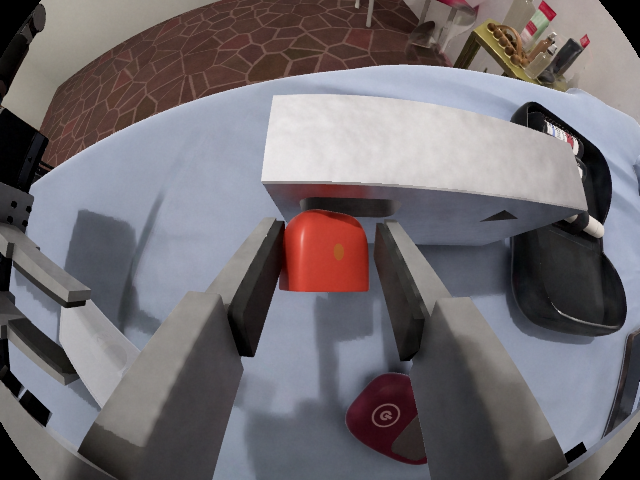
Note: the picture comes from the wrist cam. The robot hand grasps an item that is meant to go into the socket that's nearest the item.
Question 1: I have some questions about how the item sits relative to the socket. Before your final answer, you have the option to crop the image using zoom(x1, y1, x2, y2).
zoom(230, 110, 460, 340)
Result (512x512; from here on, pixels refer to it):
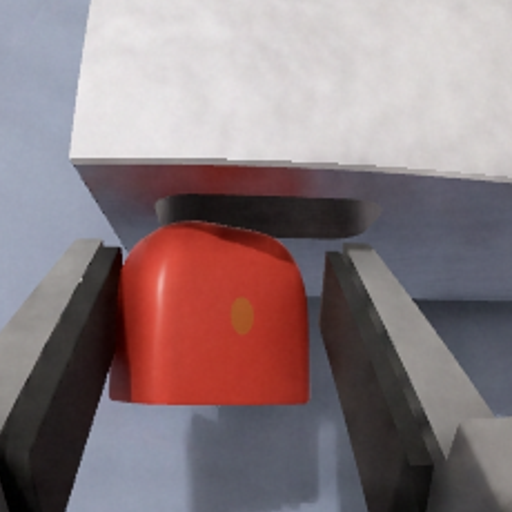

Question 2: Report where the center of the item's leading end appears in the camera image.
(214, 231)

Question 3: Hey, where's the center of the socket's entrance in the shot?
(266, 219)

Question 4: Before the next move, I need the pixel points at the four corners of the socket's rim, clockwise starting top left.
(150, 193), (392, 201), (356, 240), (163, 235)

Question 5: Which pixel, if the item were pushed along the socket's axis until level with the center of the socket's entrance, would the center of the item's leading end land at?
(214, 217)

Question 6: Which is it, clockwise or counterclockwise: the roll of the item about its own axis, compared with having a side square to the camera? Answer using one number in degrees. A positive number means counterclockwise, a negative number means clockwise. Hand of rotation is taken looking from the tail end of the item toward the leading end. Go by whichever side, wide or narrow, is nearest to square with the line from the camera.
-29.7

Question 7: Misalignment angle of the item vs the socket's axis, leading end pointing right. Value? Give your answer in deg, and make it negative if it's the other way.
-0.5

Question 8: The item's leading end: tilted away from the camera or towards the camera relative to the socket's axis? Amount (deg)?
0.2° towards

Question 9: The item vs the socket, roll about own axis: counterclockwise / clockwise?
Clockwise

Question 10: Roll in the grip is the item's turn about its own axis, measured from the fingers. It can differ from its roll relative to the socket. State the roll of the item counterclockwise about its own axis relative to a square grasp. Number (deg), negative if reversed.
-30.5

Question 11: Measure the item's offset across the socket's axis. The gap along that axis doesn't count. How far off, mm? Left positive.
8.0 mm

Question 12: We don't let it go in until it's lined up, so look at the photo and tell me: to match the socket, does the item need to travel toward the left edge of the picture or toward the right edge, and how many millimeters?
Toward the right edge, 8.0 mm

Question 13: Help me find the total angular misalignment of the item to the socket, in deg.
0.5
